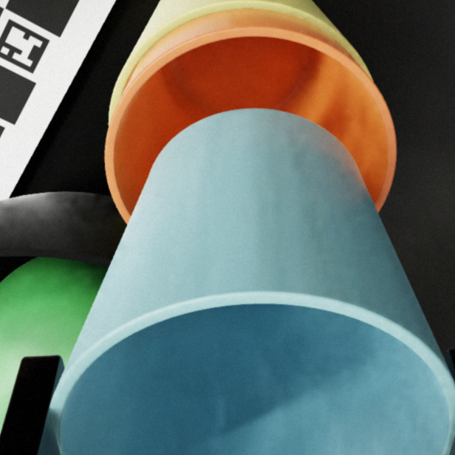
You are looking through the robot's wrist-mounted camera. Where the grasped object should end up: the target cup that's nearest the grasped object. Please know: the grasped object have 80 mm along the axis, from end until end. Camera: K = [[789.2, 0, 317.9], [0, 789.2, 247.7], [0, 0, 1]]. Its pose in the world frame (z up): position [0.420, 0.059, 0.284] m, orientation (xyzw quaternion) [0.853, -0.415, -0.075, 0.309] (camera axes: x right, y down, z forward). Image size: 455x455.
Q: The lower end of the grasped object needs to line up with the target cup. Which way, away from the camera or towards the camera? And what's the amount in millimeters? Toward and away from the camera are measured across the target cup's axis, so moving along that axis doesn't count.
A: towards, 7 mm

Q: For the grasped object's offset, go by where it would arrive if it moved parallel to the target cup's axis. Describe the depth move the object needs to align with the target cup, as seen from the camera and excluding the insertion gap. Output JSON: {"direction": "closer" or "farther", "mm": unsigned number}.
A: {"direction": "closer", "mm": 7}

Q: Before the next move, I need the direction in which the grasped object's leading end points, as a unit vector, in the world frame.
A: [0.07, -0.02, -1.00]

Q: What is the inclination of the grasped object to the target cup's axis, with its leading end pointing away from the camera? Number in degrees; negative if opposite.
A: -2

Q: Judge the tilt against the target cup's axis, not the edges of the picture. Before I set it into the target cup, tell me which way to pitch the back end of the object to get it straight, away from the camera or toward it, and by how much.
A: Toward the camera by 2°

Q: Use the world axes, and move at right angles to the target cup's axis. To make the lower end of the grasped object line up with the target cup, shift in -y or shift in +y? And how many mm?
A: +y, 5 mm

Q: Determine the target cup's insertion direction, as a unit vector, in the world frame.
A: [0.00, 0.00, -1.00]

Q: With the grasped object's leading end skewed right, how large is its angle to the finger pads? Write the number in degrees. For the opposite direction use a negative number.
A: 1

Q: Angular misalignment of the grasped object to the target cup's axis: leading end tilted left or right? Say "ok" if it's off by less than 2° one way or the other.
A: right

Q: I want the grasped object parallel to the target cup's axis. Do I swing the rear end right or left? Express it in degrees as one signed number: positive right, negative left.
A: 4
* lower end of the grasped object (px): (256, 200)
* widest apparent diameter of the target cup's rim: 273 px
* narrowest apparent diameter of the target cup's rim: 236 px
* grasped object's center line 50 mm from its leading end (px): (257, 332)
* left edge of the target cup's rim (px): (116, 184)
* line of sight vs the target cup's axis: 31°
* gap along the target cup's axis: 5 mm
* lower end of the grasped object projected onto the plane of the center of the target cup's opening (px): (255, 191)
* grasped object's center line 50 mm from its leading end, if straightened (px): (271, 324)
